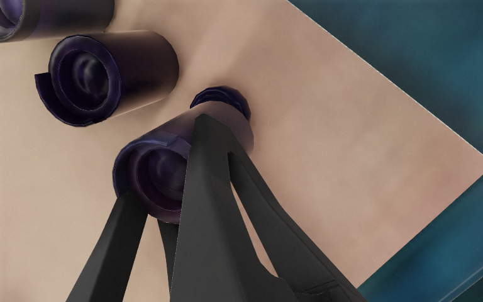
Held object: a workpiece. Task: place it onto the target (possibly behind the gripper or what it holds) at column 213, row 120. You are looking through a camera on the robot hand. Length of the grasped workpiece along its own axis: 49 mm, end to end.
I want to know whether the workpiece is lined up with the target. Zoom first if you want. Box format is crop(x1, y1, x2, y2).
crop(90, 40, 270, 220)
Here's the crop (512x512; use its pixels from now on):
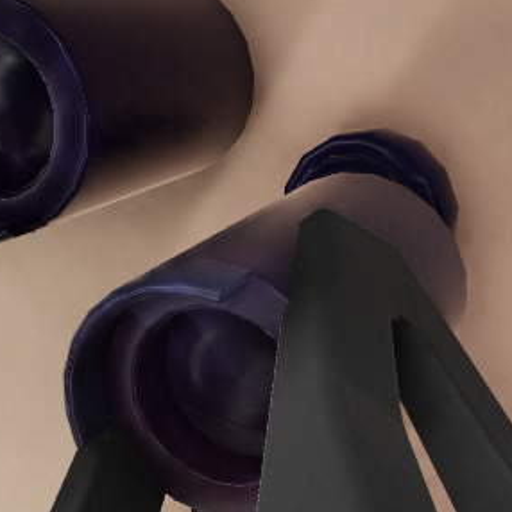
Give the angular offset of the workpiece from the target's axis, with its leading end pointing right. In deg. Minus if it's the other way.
0
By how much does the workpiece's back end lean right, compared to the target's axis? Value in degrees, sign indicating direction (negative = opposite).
0
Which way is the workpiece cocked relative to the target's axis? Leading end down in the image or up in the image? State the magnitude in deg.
up, 2°
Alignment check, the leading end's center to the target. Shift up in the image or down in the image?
up
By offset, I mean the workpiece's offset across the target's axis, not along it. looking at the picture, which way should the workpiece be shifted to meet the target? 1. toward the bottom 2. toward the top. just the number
2
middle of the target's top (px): (351, 227)
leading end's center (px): (363, 279)
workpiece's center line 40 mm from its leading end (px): (230, 387)
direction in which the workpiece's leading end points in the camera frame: [0.31, -0.32, 0.89]
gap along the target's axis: 3.5 mm
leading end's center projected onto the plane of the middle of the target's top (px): (372, 272)
